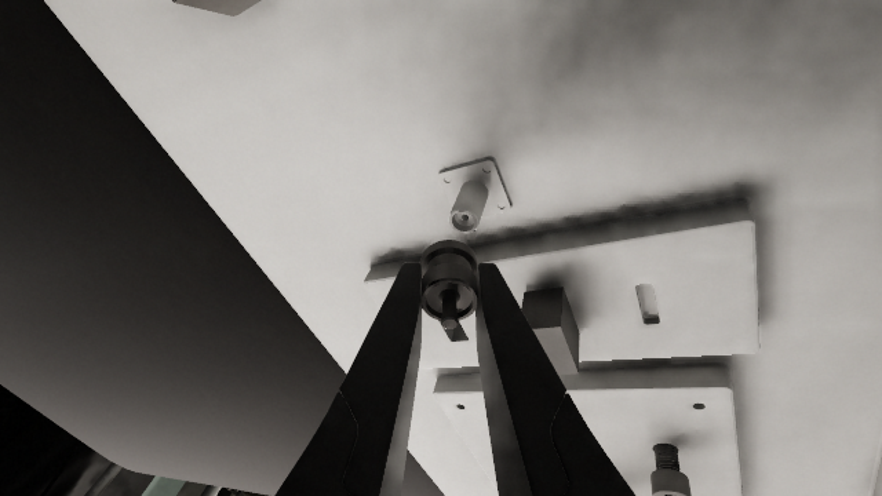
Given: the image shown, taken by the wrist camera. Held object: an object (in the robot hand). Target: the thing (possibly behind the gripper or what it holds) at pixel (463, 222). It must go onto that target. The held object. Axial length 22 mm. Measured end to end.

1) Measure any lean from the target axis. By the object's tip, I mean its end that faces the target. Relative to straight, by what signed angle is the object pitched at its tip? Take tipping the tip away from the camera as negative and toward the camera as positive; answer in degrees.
-9°
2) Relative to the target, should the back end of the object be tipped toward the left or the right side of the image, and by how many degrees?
Toward the left side, 13 degrees
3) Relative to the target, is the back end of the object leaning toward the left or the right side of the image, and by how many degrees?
Toward the right side, 13 degrees
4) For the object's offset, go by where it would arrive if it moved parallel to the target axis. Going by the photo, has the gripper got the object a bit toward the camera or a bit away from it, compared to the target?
A bit away from the camera, 5.7 mm.
